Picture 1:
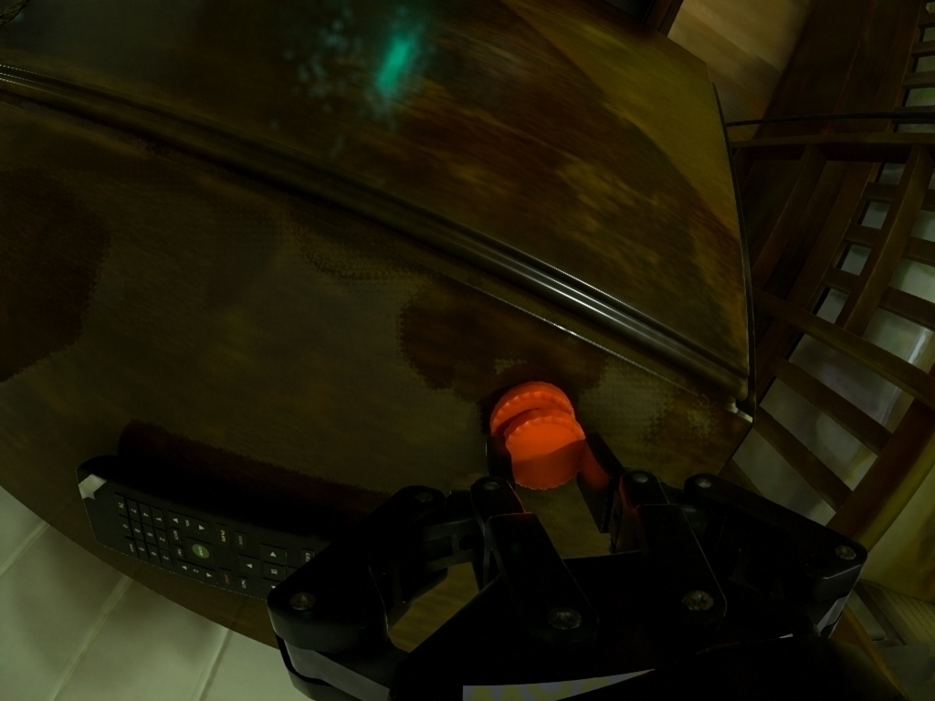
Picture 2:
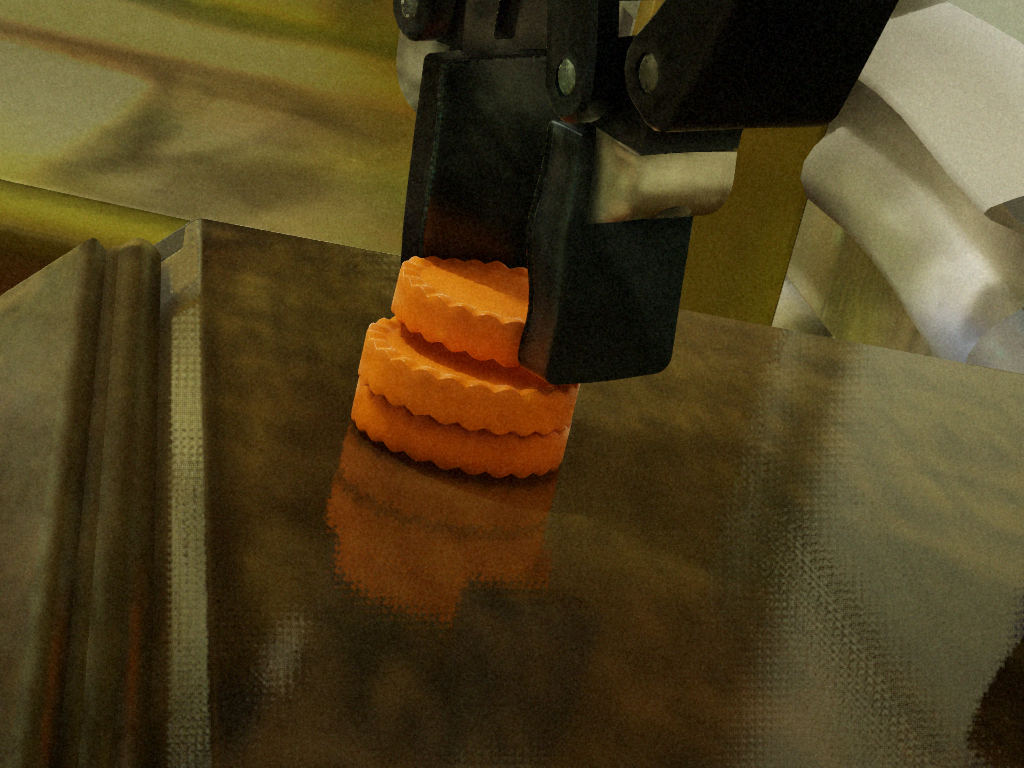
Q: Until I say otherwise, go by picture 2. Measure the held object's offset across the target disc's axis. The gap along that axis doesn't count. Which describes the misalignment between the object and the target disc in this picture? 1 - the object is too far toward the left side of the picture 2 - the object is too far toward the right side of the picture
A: 2
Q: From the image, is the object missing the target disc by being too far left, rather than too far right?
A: No
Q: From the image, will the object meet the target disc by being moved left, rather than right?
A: Yes
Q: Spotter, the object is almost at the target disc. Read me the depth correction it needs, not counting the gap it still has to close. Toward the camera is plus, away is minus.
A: +5.9 mm
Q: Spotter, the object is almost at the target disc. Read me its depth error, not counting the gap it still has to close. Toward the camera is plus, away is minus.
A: -5.9 mm
